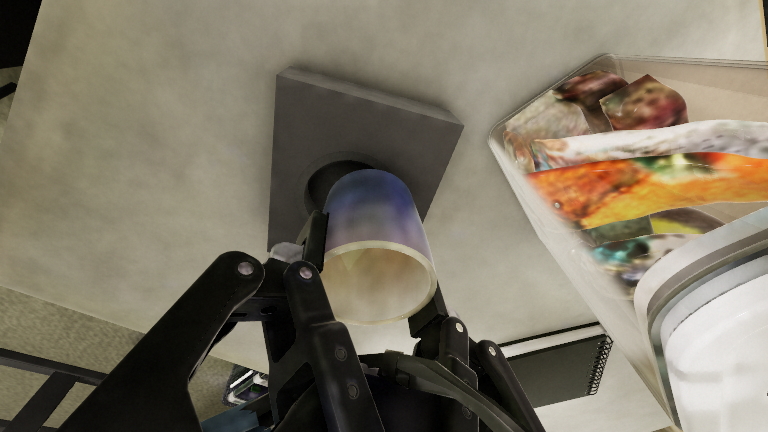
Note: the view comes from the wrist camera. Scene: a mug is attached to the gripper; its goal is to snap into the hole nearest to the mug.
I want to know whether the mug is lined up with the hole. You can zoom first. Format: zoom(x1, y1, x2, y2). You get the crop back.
zoom(250, 70, 510, 330)
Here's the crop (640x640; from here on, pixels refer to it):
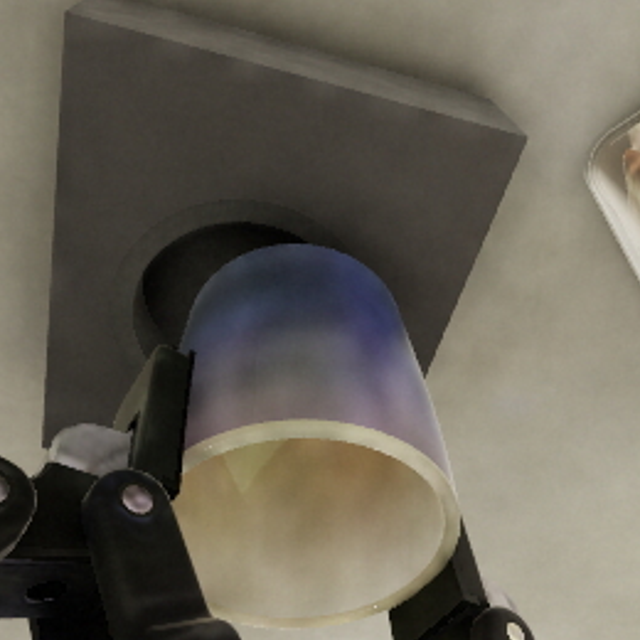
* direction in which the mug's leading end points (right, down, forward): [-0.05, -0.63, 0.78]
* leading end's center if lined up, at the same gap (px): (242, 340)
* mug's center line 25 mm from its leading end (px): (296, 395)
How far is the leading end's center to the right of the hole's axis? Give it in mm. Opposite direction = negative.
13.7
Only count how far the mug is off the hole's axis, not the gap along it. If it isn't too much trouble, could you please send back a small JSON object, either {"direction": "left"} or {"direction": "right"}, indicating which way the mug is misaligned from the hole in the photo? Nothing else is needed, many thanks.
{"direction": "right"}
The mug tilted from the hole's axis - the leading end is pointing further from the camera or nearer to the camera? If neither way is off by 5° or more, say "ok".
ok
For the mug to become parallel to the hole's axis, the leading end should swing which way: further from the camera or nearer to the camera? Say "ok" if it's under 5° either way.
ok
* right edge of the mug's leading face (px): (396, 332)
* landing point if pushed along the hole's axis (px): (294, 314)
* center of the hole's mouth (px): (243, 323)
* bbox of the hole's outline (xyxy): [133, 222, 351, 407]
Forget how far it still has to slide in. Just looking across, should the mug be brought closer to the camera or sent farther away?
farther away
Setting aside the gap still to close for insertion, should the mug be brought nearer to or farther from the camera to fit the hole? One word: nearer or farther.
farther
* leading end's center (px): (295, 331)
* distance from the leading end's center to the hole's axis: 14.0 mm
